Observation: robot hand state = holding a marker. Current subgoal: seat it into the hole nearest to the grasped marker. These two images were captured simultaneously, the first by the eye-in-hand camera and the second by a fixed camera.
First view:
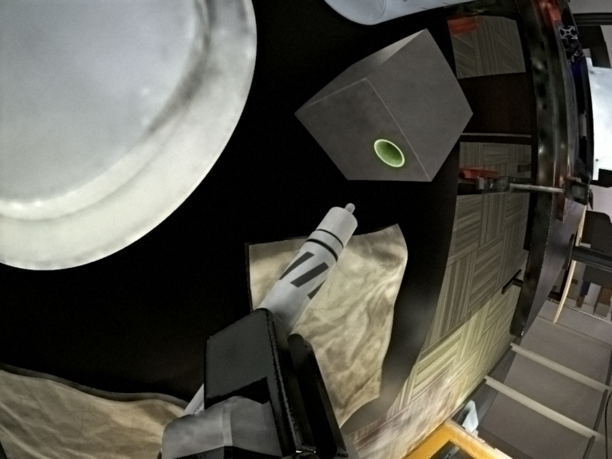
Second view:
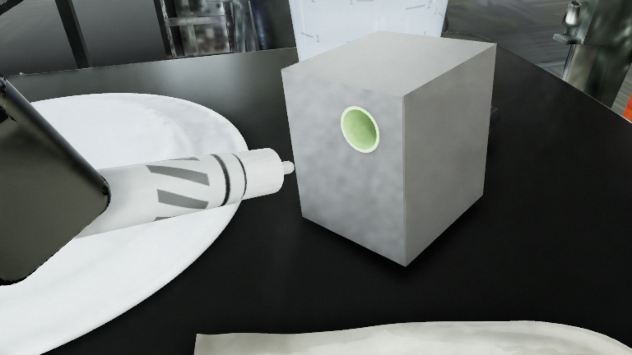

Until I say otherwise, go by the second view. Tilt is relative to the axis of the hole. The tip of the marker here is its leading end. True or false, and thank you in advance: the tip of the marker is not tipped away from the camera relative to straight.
False

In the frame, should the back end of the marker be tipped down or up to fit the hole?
down

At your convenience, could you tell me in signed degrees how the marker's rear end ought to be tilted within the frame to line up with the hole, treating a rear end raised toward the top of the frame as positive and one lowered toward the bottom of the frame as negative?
-15.3°

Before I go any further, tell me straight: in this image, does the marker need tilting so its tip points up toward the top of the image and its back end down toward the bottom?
Yes

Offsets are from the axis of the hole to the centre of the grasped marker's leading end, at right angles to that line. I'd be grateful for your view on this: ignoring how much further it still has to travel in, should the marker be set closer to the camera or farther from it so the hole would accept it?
farther

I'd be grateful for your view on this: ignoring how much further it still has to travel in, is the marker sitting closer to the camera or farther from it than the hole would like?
closer
